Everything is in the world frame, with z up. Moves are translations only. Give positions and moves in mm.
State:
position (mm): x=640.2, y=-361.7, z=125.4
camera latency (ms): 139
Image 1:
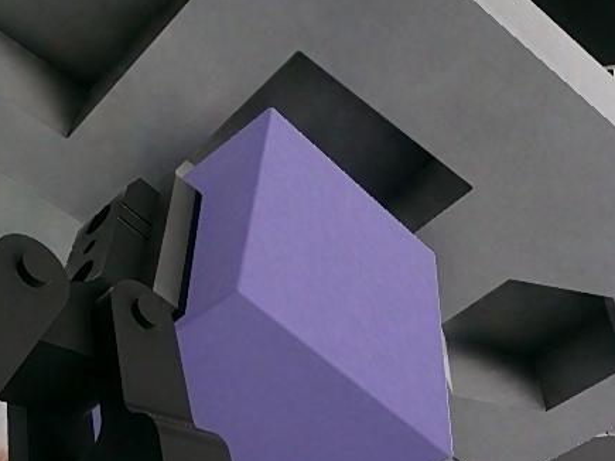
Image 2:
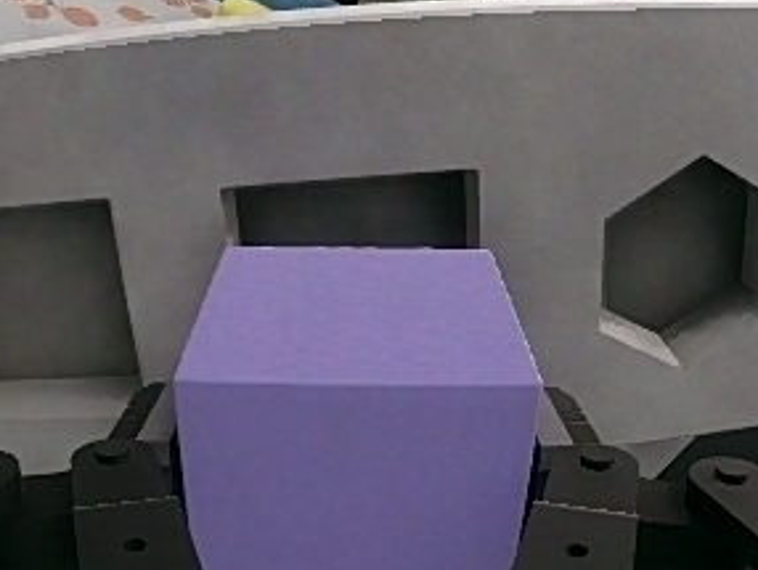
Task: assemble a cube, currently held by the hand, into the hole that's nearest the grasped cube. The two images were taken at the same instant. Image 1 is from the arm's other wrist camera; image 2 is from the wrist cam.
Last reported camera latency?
139 ms

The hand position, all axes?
x=640.2, y=-361.7, z=125.4
